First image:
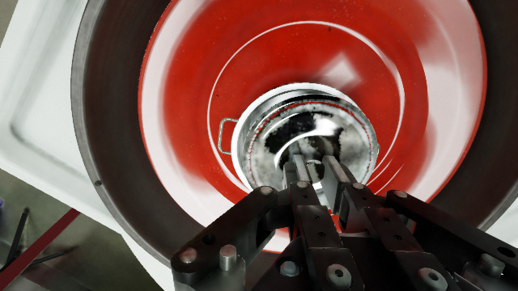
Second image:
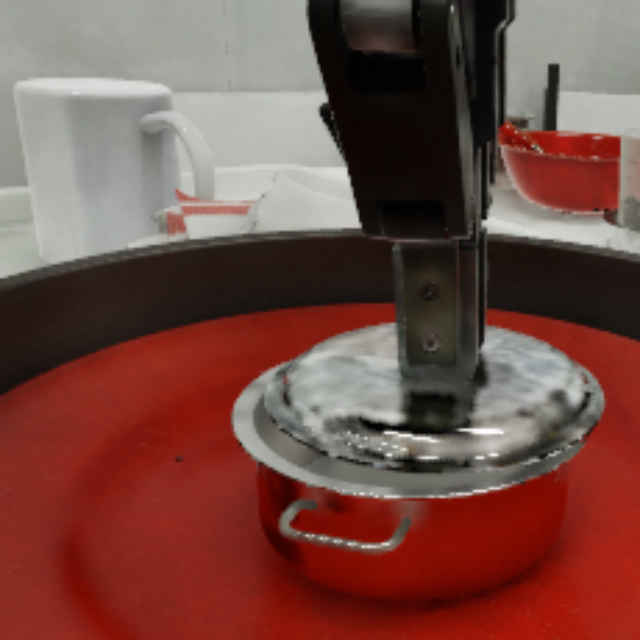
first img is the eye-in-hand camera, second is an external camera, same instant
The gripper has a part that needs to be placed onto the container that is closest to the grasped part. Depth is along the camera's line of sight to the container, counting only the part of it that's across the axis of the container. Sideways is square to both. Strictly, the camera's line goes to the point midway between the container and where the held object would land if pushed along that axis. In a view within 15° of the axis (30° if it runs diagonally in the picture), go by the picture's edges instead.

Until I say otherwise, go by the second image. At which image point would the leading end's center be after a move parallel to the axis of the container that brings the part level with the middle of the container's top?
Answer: (438, 394)
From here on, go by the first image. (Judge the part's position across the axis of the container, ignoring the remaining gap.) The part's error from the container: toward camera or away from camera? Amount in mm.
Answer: Away from camera, 7.1 mm.
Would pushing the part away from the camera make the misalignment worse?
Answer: Yes
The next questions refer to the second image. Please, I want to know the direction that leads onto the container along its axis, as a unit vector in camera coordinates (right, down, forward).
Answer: [-0.06, 0.92, 0.38]
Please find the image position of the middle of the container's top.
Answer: (417, 403)
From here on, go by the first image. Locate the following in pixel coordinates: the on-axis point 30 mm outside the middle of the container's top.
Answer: (306, 174)
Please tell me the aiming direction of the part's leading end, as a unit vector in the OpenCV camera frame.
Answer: [0.02, -0.42, 0.91]
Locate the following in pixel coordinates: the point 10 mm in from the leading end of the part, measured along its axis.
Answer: (311, 166)
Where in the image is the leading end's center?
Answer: (308, 159)
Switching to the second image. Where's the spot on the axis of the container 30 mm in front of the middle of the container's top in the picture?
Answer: (419, 303)
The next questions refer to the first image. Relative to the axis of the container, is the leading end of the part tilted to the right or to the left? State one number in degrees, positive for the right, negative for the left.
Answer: -0.2
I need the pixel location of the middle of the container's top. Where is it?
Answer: (299, 152)
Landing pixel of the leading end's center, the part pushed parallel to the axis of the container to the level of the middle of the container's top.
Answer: (308, 158)
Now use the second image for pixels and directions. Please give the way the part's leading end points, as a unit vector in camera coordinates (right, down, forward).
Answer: [-0.06, 0.92, 0.38]
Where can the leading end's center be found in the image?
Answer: (438, 390)
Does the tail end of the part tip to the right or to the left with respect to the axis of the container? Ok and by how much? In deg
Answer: 0.2° left
